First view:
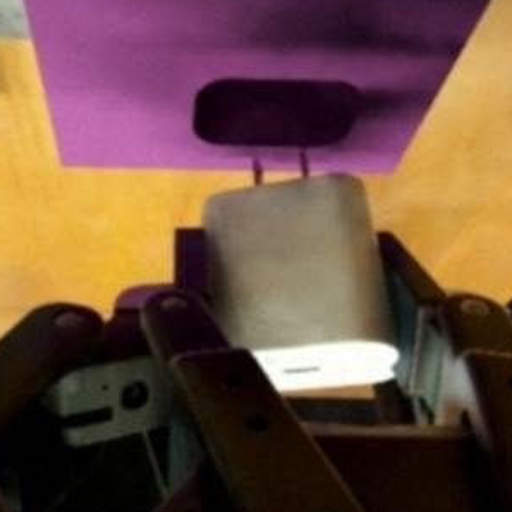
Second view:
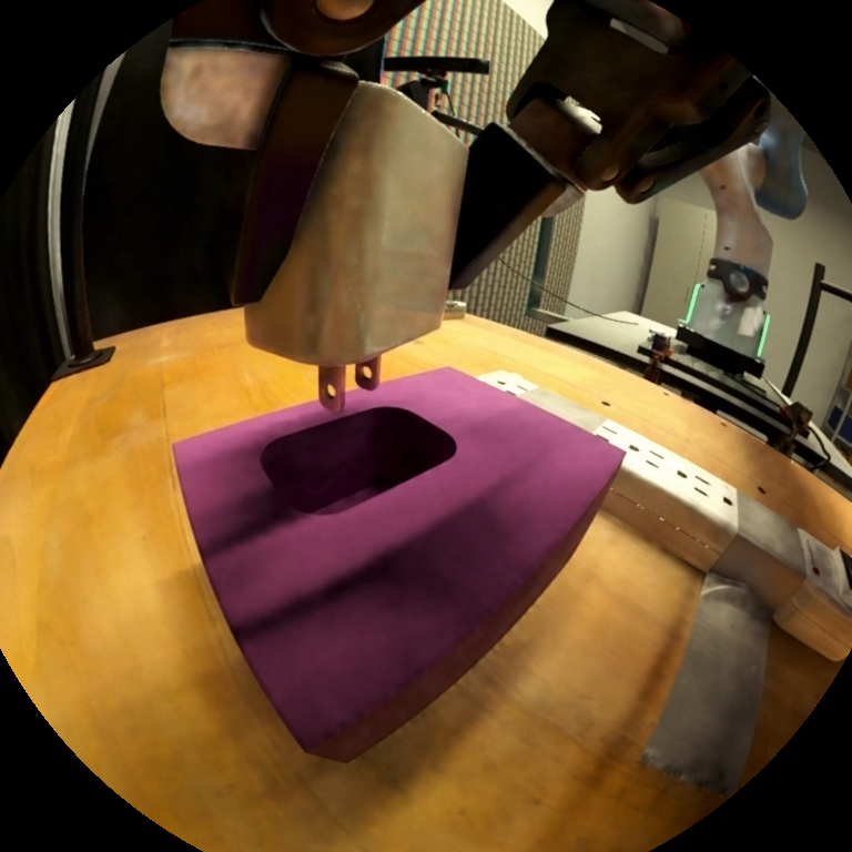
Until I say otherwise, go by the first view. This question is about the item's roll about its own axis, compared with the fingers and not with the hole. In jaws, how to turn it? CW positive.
+20°
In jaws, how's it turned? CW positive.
-20°
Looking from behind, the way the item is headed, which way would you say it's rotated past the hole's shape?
Counterclockwise.
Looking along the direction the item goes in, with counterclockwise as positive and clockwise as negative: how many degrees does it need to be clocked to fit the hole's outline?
-20°
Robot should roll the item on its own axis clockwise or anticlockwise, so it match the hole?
clockwise
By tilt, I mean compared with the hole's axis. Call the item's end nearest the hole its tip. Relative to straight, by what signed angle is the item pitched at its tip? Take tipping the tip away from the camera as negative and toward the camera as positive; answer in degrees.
-2°
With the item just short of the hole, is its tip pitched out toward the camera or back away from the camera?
Back away from the camera
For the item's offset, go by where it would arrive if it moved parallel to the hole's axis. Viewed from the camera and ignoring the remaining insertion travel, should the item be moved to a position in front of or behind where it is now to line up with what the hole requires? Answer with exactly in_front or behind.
in_front
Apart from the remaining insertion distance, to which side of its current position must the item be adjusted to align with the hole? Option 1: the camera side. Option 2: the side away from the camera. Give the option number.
1
